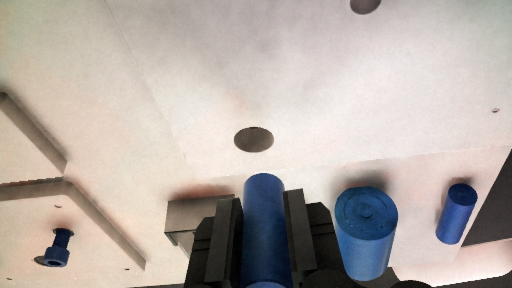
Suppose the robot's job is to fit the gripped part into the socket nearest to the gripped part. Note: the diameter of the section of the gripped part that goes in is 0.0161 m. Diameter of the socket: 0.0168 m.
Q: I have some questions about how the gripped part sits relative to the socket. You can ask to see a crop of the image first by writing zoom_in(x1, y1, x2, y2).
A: zoom_in(130, 28, 390, 288)
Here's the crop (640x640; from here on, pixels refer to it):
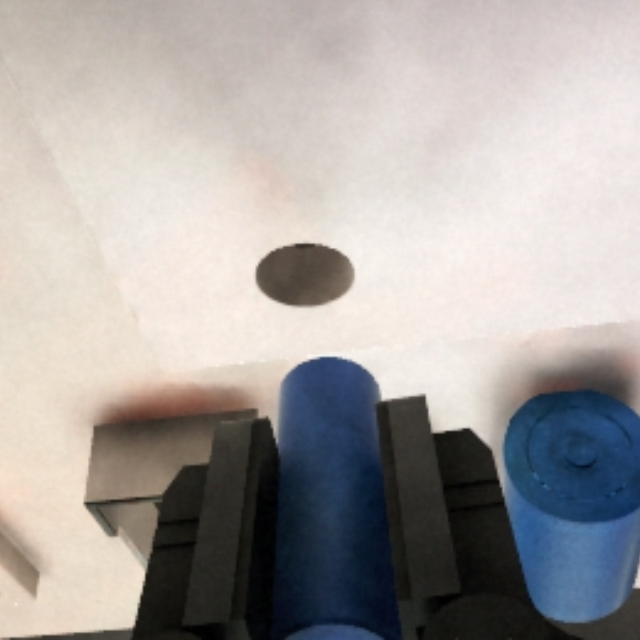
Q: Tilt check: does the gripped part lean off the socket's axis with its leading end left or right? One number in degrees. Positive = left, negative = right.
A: -1
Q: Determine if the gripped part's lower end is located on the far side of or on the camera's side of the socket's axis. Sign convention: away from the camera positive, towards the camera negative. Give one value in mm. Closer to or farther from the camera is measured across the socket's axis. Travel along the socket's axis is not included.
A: 0.6
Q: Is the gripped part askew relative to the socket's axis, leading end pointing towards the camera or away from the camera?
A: Away
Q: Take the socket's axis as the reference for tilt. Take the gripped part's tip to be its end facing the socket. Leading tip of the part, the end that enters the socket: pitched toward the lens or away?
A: Away
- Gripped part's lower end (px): (329, 395)
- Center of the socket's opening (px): (305, 276)
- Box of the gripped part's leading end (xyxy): [279, 354, 380, 433]
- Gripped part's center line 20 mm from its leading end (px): (331, 486)
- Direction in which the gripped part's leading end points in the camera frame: [0.01, -0.54, 0.84]
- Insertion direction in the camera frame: [-0.02, -0.78, 0.62]
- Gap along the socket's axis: 23.4 mm
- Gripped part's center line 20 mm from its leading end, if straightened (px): (334, 514)
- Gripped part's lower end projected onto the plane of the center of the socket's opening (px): (325, 278)
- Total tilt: 19°
